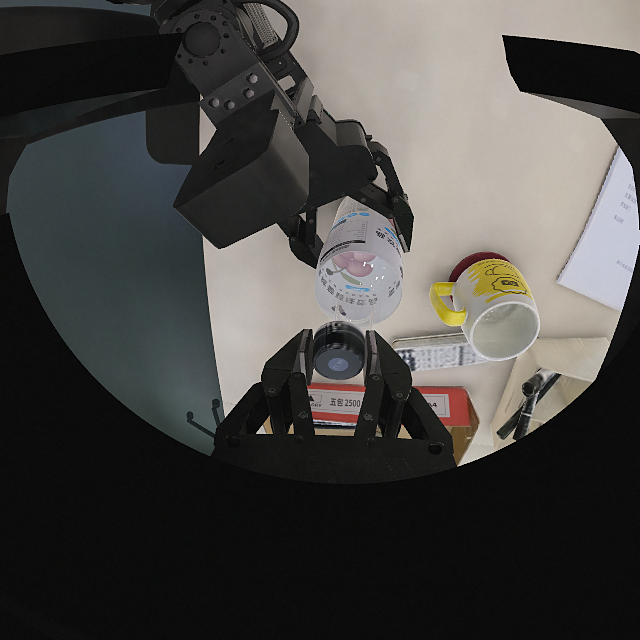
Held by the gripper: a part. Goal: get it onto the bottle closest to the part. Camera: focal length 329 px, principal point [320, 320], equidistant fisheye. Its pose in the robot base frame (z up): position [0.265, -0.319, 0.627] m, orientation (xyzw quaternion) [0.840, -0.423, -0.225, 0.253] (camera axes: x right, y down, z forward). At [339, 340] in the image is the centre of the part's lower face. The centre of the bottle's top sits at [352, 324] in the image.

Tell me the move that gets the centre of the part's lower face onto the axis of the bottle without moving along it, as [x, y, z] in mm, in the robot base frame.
[8.4, -2.9, 0.0]

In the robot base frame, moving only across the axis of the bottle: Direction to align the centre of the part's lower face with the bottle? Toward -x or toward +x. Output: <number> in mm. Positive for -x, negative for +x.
-8.4

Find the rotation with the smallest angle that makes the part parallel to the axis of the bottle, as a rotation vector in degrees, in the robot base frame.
[-5, -1, 0]

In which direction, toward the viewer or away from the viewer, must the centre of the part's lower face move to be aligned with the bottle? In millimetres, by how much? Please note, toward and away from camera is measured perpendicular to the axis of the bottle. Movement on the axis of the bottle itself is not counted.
5.9 mm toward

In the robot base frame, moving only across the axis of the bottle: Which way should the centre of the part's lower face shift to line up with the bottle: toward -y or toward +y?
-y
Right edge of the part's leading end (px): [365, 342]
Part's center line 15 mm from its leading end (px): [338, 357]
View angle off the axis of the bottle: 39°
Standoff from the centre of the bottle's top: 9.5 mm
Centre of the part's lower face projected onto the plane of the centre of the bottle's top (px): [341, 330]
